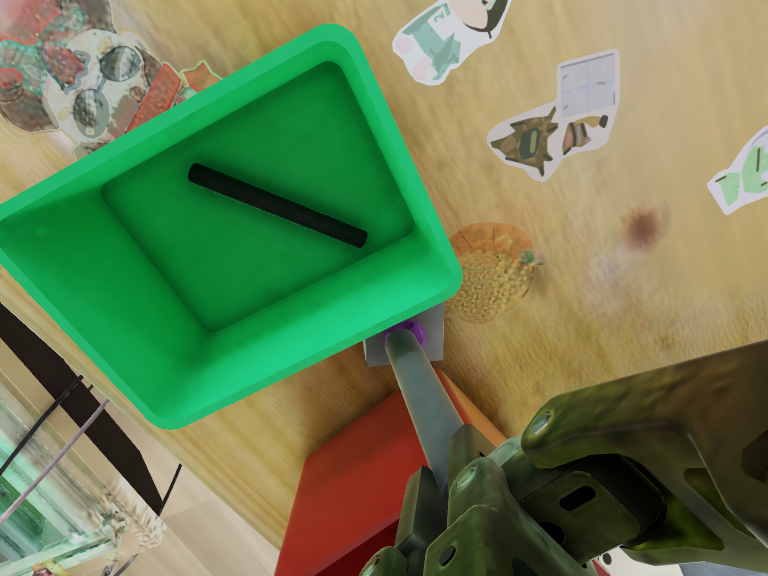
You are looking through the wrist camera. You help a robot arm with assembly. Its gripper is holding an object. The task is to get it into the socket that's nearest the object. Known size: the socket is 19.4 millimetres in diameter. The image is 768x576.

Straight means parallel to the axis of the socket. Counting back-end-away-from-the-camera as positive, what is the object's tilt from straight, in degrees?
-5.9 degrees

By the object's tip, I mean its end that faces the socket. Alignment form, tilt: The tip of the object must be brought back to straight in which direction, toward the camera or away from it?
The tip must be brought back 5.9° toward the camera.

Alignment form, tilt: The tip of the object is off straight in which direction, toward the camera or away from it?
The tip is off straight by 5.9° away from the camera.

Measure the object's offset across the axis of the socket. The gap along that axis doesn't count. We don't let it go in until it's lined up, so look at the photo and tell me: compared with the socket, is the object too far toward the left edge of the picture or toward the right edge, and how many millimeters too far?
Toward the left edge, 2.7 mm

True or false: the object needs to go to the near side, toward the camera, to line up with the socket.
False

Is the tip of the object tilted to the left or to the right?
The tip is tilted to the left.

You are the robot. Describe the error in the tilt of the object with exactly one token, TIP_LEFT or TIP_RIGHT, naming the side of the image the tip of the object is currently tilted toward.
TIP_LEFT
